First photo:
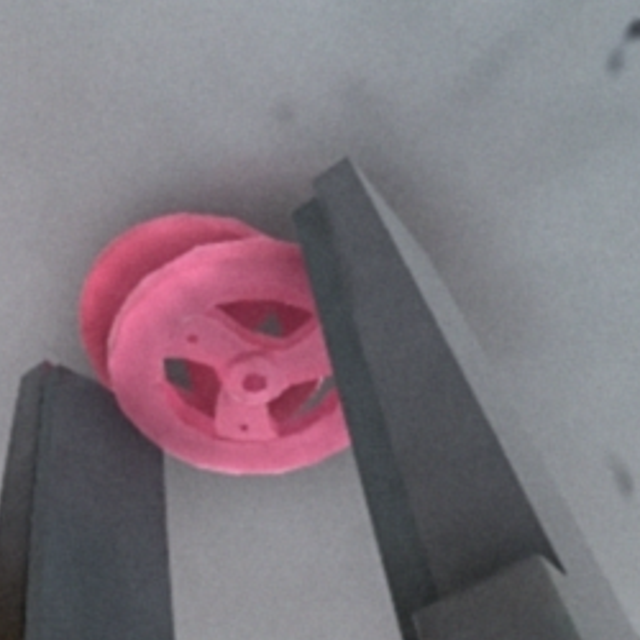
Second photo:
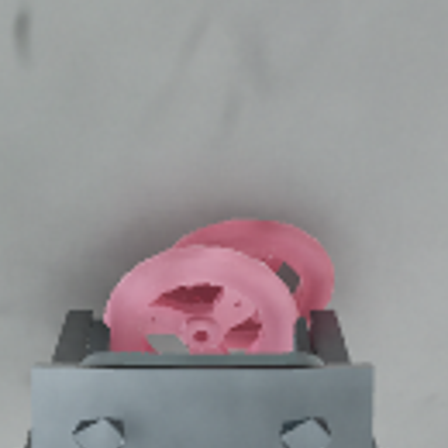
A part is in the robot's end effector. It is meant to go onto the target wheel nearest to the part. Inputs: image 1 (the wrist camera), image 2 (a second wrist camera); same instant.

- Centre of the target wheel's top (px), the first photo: [198, 346]
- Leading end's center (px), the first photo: [253, 353]
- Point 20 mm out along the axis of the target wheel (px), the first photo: [156, 456]
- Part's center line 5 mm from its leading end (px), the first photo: [254, 383]
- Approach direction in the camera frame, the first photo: [0.08, -0.37, 0.93]
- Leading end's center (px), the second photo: [201, 316]
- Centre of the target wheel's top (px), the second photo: [244, 298]
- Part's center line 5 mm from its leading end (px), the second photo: [201, 336]
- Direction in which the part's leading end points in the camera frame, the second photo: [0.04, -0.38, 0.93]
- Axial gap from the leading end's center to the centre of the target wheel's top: 5 mm
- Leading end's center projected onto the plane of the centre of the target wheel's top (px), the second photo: [199, 293]
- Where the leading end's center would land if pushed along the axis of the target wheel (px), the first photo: [259, 329]

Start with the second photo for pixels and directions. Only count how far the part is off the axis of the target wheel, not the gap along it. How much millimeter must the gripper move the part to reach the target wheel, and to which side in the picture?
7 mm to the right

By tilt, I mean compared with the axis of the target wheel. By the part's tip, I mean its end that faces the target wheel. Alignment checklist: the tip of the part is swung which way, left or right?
right

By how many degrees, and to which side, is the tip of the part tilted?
3° to the right

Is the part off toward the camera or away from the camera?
toward the camera

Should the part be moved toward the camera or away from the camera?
away from the camera

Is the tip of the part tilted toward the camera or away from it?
away

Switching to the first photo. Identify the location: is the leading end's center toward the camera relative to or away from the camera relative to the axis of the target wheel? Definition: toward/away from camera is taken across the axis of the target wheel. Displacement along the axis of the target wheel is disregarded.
Toward

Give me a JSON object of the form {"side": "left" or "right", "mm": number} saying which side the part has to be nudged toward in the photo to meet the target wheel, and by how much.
{"side": "left", "mm": 6}

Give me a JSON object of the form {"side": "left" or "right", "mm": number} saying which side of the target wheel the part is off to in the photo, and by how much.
{"side": "right", "mm": 6}

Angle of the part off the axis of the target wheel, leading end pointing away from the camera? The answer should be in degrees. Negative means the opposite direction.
-3

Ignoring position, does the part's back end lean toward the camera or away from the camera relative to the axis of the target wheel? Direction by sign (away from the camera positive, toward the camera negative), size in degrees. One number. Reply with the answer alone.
3

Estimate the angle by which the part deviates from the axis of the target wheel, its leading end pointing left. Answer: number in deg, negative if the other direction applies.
11

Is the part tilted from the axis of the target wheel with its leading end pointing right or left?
Left
